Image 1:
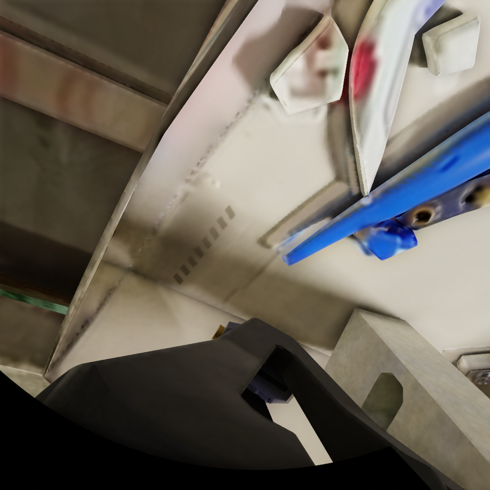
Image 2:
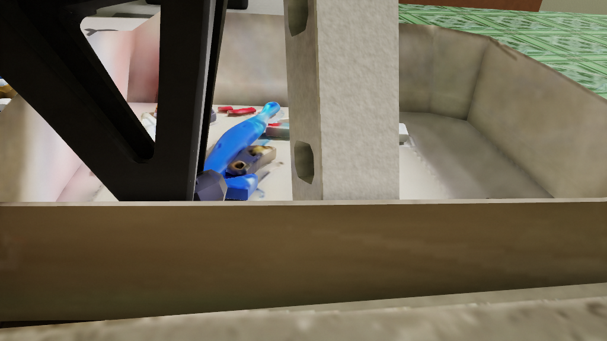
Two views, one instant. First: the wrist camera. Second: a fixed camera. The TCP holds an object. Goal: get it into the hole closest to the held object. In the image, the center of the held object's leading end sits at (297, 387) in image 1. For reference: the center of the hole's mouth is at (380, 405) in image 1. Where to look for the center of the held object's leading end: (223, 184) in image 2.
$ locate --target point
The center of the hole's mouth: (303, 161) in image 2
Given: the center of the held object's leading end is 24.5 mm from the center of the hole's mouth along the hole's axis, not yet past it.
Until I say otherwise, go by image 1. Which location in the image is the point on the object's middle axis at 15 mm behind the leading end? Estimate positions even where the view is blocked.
(254, 358)
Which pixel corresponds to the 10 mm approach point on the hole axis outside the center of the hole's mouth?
(351, 399)
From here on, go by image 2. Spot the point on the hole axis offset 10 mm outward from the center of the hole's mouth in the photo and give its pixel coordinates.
(270, 164)
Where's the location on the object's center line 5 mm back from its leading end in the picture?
(206, 190)
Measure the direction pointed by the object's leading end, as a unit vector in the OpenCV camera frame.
[0.94, -0.35, 0.01]
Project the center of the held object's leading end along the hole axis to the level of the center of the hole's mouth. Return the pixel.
(307, 176)
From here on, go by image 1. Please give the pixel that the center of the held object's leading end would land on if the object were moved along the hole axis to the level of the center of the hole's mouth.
(369, 402)
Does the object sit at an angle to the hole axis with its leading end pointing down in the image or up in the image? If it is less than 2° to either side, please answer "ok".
Down
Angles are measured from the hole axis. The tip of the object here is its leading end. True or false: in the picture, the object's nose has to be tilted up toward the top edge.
True
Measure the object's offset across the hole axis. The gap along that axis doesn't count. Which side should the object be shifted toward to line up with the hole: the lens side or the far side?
the lens side
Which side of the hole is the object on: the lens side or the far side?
the far side
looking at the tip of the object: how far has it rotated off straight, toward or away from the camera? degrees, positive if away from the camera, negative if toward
-7°
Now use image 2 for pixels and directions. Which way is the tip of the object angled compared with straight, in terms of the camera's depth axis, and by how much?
Toward the camera, 16°
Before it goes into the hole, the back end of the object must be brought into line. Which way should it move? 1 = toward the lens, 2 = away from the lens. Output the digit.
1
